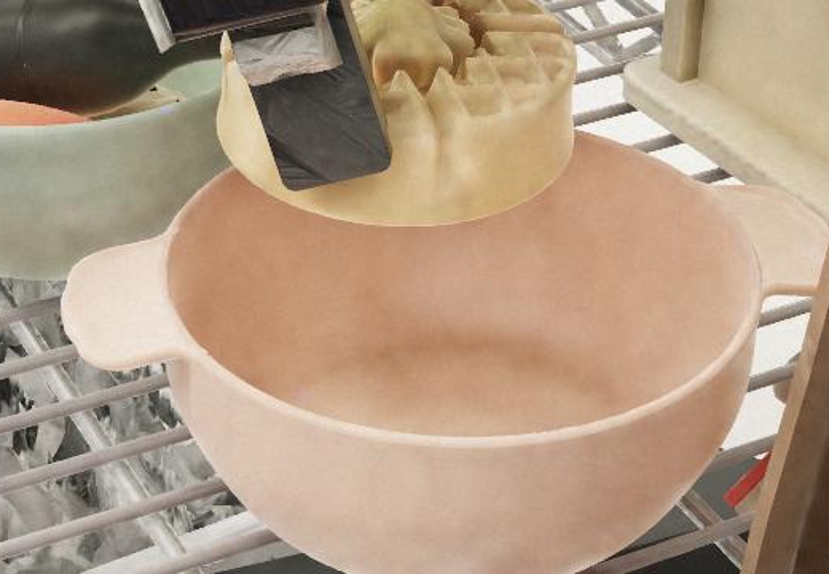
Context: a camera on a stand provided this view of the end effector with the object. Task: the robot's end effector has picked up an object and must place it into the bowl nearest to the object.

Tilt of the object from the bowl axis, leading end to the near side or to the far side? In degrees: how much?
0°
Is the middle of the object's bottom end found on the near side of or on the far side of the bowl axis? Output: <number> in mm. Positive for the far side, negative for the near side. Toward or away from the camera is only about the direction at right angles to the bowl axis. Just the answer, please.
28
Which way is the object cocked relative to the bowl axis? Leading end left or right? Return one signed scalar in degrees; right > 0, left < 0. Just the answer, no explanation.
-2
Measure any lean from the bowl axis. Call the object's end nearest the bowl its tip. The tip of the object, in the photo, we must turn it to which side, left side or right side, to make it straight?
right
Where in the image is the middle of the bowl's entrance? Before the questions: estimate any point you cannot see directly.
(458, 260)
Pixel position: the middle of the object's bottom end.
(394, 137)
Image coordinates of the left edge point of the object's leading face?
(217, 128)
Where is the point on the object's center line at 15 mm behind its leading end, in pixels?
(398, 72)
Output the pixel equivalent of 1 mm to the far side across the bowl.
2.7
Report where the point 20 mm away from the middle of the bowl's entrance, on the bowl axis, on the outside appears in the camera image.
(460, 172)
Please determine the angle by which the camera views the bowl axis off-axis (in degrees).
57
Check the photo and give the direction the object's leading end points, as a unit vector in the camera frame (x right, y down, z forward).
[-0.03, 0.83, 0.55]
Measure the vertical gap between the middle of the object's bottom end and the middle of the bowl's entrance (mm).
12
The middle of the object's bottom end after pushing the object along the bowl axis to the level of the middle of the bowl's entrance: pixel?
(394, 185)
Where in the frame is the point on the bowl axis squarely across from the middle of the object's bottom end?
(459, 210)
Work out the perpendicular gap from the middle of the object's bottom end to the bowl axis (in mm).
31
